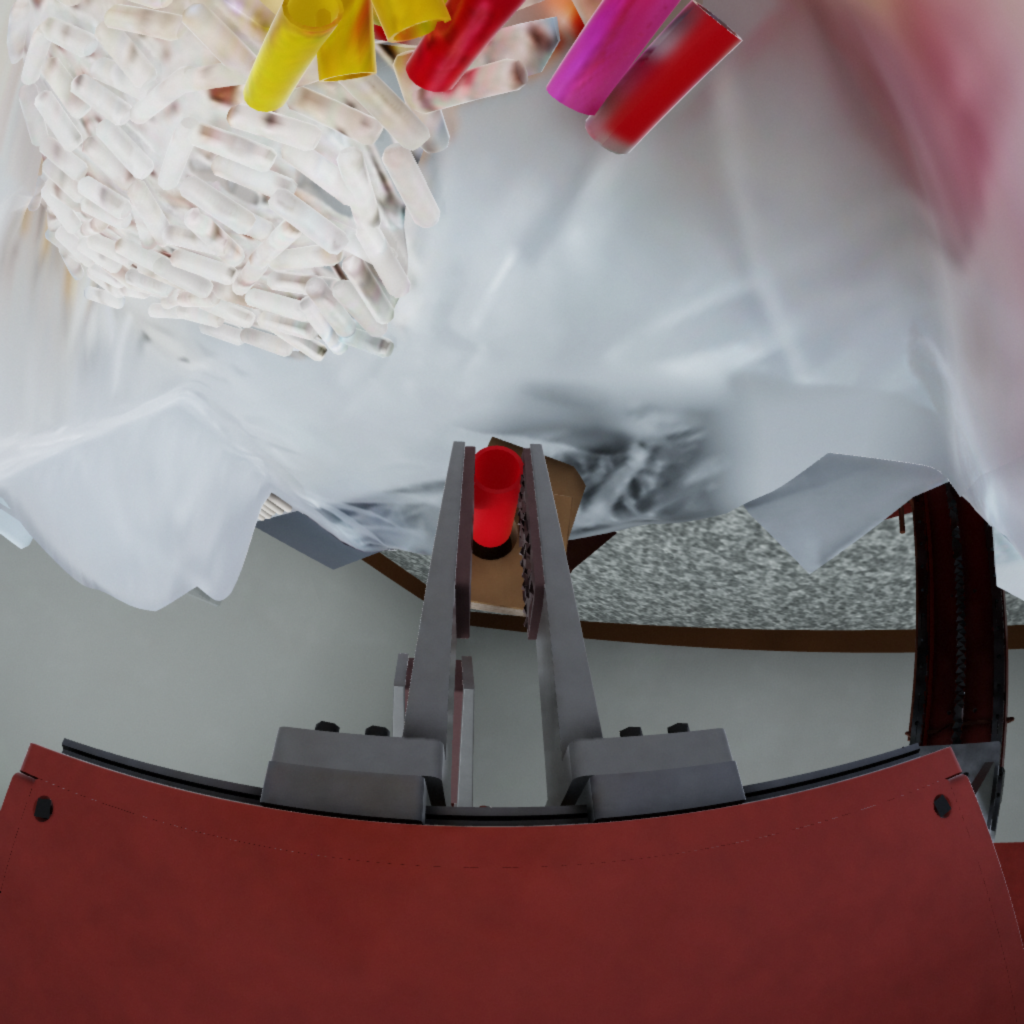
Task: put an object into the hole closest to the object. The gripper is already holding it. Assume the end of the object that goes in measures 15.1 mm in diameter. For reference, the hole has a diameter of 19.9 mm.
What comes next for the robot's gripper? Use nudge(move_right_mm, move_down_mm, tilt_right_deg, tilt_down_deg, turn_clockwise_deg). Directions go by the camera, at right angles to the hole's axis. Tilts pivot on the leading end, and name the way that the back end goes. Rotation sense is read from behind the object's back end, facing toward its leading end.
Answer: nudge(0.1, 0.8, 0, 10, 0)
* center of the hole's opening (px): (490, 532)
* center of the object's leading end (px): (490, 528)
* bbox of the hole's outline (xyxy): [462, 505, 518, 560]
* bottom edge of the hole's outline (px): (490, 560)
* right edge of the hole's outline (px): (518, 533)
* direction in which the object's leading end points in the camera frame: [-0.08, 0.41, 0.91]
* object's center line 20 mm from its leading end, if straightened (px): (492, 515)
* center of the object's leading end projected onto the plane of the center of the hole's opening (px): (489, 530)
